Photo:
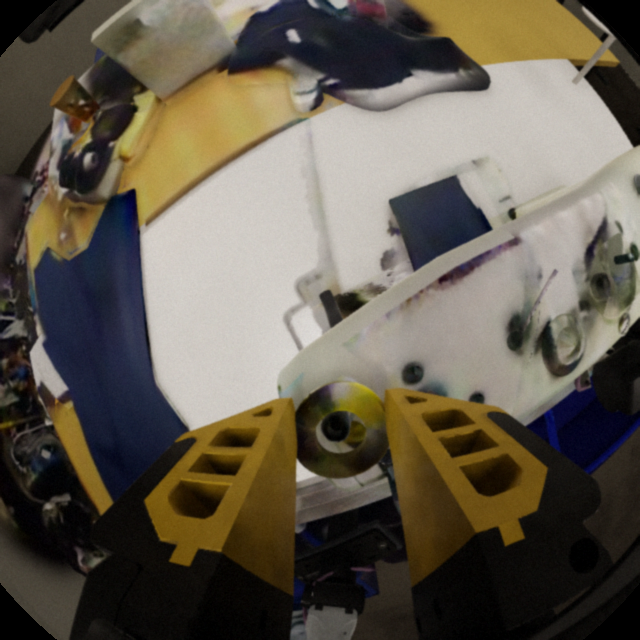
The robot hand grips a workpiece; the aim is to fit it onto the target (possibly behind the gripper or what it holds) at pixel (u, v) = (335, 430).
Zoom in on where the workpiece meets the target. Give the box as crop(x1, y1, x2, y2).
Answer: crop(260, 340, 430, 510)
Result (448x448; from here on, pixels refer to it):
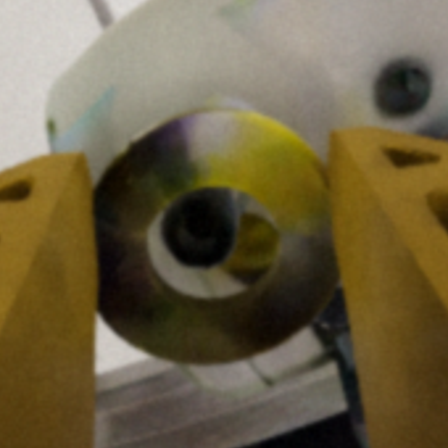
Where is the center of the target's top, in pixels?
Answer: [197, 238]
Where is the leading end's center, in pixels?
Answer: [209, 237]
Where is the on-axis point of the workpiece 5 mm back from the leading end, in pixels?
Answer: [210, 250]
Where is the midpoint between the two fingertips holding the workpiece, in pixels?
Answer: [209, 174]
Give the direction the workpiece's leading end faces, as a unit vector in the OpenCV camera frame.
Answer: [0.05, 0.03, 1.00]
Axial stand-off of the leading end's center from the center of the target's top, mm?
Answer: 5 mm
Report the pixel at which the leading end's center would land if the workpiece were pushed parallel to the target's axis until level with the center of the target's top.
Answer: [212, 222]
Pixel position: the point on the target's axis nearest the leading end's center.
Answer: [194, 253]
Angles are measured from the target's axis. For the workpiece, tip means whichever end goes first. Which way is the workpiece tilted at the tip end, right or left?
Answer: Left
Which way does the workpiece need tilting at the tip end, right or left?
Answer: Right
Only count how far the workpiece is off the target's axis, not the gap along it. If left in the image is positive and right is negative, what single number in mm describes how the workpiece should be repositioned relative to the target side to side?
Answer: +2 mm
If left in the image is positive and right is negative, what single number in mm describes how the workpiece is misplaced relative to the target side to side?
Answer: -2 mm
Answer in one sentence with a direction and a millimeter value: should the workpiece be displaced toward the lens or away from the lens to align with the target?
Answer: It should be displaced 3 mm away from the lens.
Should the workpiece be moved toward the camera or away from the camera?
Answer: away from the camera
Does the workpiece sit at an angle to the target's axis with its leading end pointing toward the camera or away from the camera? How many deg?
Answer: away, 4°
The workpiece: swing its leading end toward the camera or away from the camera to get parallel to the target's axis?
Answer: toward
